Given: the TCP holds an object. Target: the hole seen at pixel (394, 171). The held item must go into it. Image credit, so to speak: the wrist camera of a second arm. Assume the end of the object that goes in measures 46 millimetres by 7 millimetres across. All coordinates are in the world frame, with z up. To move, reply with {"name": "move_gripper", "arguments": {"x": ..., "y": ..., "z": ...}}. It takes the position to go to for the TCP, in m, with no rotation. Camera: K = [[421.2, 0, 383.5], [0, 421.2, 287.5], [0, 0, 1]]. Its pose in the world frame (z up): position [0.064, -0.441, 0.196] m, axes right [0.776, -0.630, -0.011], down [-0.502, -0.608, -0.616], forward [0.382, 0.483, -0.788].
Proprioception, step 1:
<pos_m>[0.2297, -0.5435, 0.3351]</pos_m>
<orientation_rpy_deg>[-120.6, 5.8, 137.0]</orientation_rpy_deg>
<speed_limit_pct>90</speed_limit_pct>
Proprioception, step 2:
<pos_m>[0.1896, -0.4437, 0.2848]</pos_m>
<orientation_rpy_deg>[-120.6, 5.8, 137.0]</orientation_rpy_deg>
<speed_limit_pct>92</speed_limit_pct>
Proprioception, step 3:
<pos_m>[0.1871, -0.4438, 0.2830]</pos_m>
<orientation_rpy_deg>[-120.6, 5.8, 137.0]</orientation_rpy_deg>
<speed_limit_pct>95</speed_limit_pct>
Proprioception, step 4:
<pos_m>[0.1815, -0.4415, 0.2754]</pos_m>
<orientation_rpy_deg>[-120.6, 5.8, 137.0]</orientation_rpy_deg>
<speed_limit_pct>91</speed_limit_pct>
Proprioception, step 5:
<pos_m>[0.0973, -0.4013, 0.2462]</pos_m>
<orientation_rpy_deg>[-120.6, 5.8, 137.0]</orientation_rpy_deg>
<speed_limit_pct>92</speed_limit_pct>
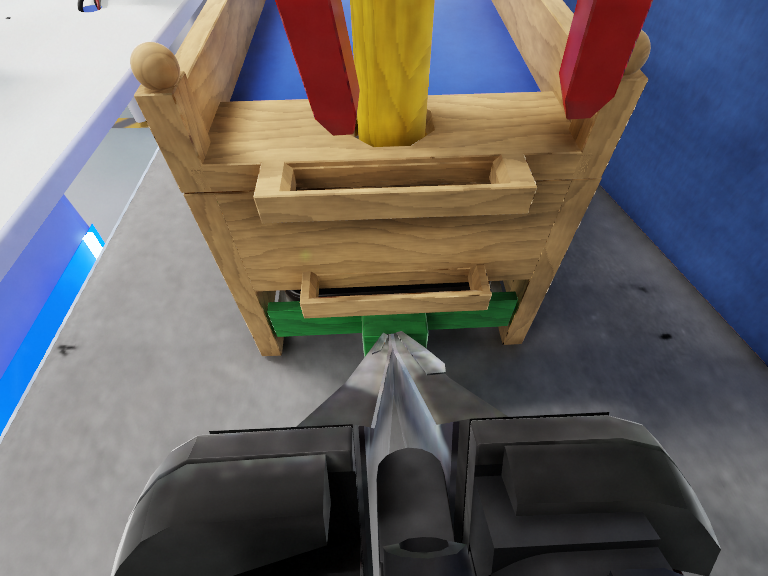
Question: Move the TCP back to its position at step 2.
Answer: {"name": "move_gripper", "arguments": {"x": 0.1896, "y": -0.4437, "z": 0.2848}}
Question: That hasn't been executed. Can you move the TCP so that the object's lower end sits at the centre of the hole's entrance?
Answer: {"name": "move_gripper", "arguments": {"x": 0.0978, "y": -0.3847, "z": 0.2261}}
